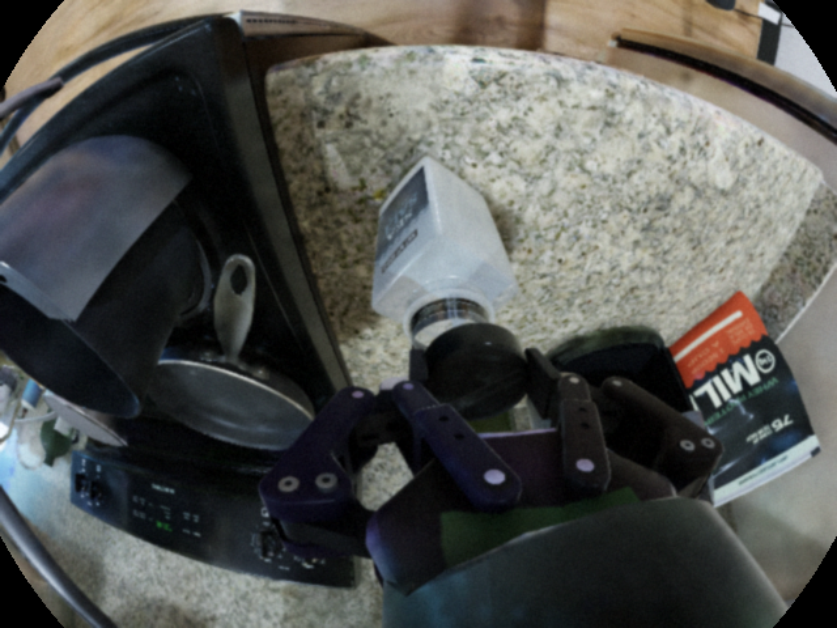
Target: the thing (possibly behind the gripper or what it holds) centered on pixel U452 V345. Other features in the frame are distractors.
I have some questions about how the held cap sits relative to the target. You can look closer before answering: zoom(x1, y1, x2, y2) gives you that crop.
zoom(360, 260, 600, 500)
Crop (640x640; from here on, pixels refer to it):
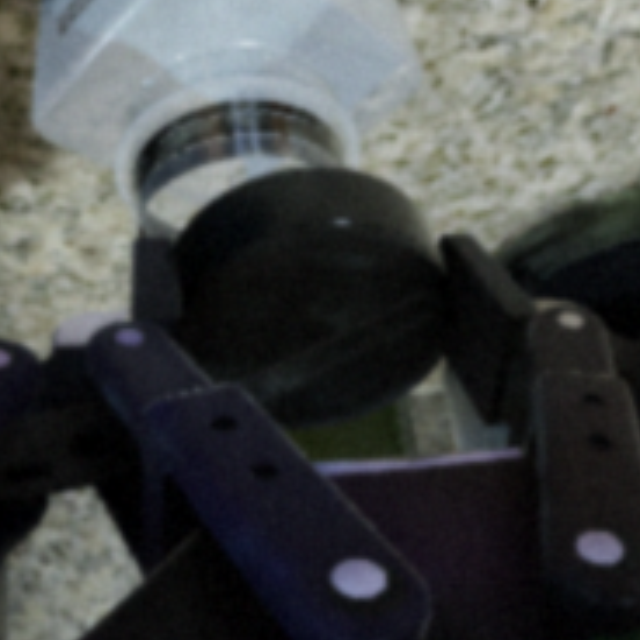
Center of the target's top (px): (246, 226)
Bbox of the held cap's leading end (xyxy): [166, 163, 434, 362]
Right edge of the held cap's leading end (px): (434, 250)
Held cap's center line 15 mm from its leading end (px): (312, 329)

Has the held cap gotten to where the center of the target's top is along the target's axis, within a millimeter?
No
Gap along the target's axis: 15.6 mm
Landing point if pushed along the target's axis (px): (291, 211)
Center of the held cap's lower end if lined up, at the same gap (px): (253, 288)

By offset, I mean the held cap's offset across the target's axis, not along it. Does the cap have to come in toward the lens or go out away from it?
out

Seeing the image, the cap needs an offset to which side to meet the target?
The left

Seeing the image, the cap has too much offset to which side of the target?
The right

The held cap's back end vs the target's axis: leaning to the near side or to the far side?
Near side

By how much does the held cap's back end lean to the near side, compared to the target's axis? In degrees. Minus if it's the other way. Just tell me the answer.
13
